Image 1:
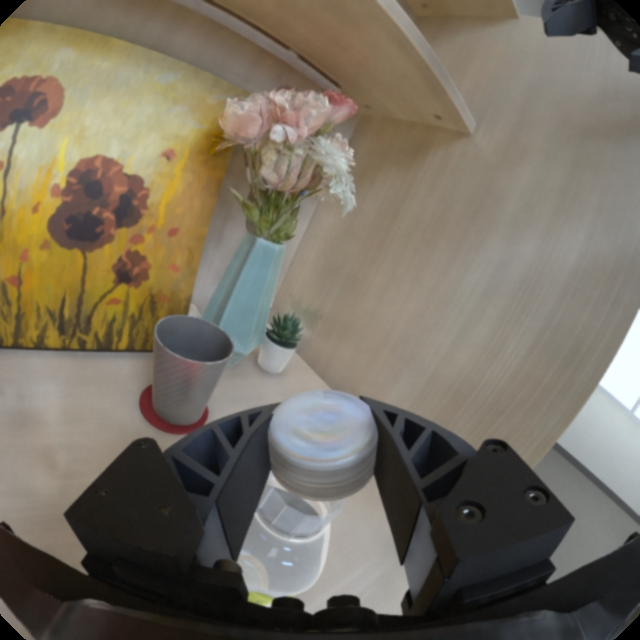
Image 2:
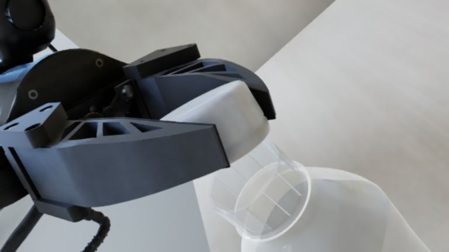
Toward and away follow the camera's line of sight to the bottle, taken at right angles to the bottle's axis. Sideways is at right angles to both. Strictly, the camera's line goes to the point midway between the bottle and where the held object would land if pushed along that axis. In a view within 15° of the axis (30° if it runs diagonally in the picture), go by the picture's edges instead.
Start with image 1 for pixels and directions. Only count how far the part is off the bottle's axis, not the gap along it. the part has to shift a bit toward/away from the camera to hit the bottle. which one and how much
toward, 2 mm
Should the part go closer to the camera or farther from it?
Closer
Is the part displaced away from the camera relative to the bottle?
Yes
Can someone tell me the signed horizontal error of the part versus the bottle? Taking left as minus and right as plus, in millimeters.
-1 mm
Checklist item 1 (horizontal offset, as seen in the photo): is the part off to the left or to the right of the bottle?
Left
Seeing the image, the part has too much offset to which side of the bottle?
The left
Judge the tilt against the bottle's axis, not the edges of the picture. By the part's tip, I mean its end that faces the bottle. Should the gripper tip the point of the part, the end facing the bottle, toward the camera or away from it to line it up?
Toward the camera
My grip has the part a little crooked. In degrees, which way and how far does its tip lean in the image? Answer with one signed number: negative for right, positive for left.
-21°
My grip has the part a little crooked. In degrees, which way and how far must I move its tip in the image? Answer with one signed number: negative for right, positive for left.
21°
